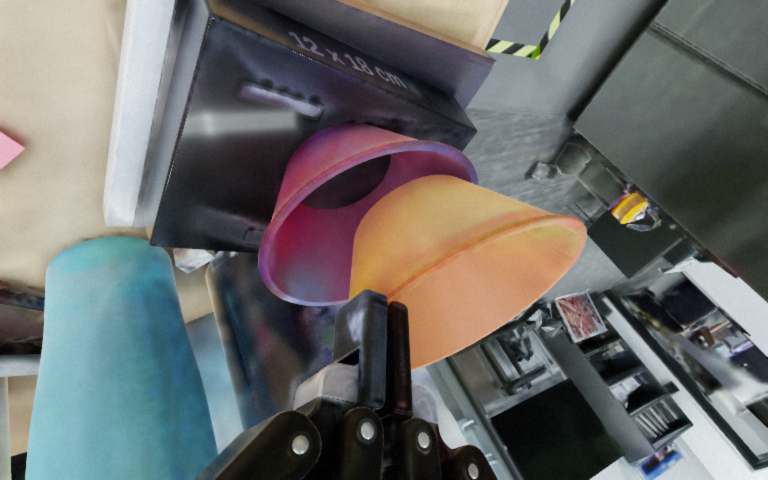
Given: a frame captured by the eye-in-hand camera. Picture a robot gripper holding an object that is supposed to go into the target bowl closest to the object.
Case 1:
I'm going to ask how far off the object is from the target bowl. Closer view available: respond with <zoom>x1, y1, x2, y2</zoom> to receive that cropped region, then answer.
<zoom>130, 0, 600, 470</zoom>
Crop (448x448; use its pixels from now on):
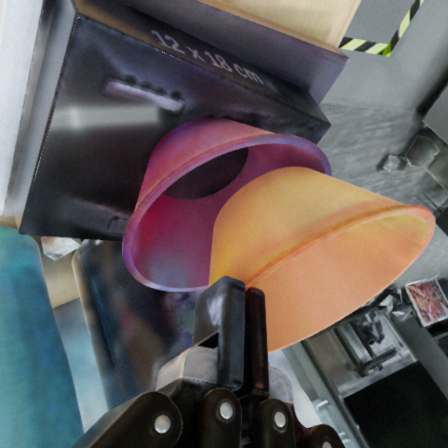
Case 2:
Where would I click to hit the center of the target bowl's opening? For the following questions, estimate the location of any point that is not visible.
(235, 226)
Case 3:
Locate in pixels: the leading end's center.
(267, 209)
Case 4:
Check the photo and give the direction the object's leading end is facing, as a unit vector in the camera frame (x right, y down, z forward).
[-0.42, -0.75, 0.51]
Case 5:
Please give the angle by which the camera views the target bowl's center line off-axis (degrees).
57
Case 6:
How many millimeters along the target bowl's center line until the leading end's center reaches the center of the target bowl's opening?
1.1 mm
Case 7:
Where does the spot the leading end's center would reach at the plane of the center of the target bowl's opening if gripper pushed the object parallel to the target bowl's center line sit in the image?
(266, 207)
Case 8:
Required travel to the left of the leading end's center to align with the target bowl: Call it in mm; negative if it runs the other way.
+19.7
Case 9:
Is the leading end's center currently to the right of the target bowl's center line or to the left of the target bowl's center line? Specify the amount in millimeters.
19.7 mm right
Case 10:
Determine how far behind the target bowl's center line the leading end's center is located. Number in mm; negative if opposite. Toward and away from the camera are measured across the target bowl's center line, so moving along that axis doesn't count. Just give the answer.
-1.1
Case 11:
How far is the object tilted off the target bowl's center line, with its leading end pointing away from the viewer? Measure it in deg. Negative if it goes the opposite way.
-1
